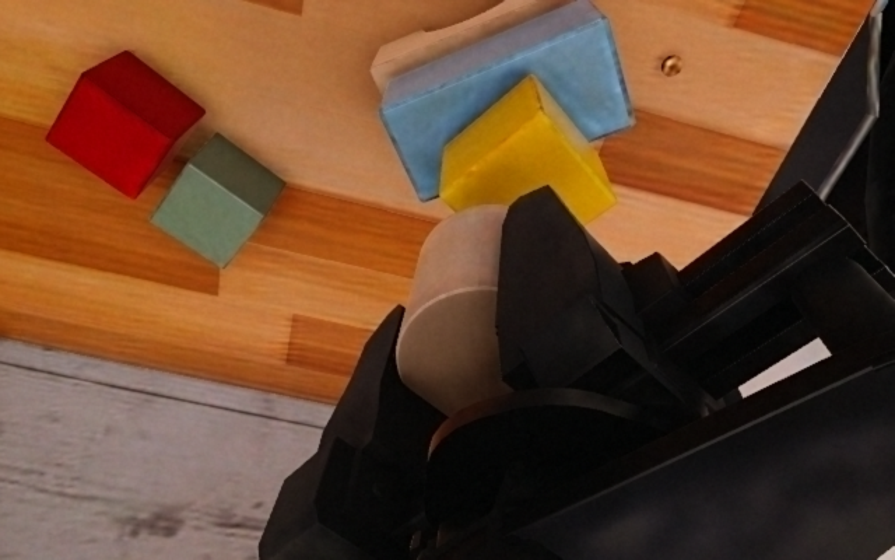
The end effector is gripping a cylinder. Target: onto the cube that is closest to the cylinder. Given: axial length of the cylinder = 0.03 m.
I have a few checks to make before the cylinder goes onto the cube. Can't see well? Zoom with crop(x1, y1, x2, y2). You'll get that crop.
crop(140, 0, 620, 480)
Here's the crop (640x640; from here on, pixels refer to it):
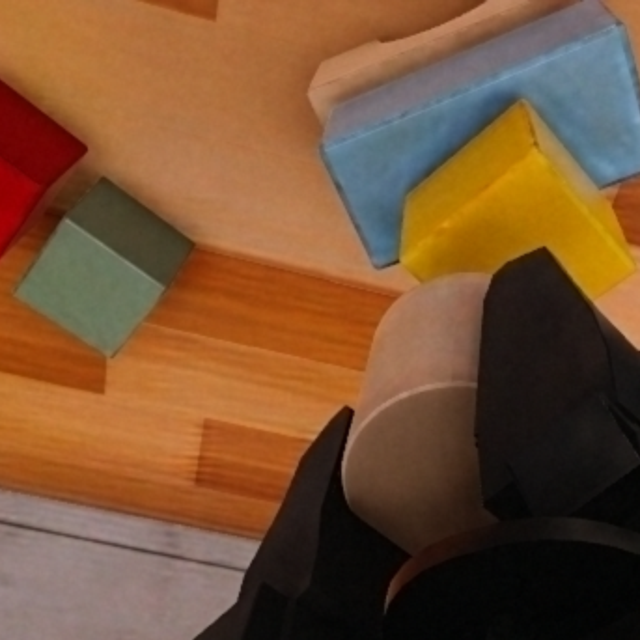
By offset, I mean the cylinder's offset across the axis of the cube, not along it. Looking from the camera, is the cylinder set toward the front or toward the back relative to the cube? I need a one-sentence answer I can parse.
It is set toward the back.
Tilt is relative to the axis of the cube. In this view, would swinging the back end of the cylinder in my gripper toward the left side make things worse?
Yes
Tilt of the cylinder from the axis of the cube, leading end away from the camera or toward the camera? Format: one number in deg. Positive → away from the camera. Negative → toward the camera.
+2
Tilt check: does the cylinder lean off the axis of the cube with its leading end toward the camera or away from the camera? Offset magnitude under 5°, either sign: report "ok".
ok
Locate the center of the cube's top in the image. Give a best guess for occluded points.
(518, 267)
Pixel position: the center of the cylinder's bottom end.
(469, 358)
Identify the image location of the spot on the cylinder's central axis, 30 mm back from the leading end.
(464, 485)
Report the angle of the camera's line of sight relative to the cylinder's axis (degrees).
30°
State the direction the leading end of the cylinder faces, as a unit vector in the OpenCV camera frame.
[0.08, -0.52, 0.85]
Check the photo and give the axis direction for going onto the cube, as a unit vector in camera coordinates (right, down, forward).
[0.03, -0.55, 0.84]
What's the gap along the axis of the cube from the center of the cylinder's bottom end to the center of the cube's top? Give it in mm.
21.4 mm
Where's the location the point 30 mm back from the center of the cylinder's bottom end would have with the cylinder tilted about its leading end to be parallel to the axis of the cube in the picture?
(474, 492)
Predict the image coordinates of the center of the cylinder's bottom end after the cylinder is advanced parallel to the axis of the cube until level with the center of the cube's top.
(466, 291)
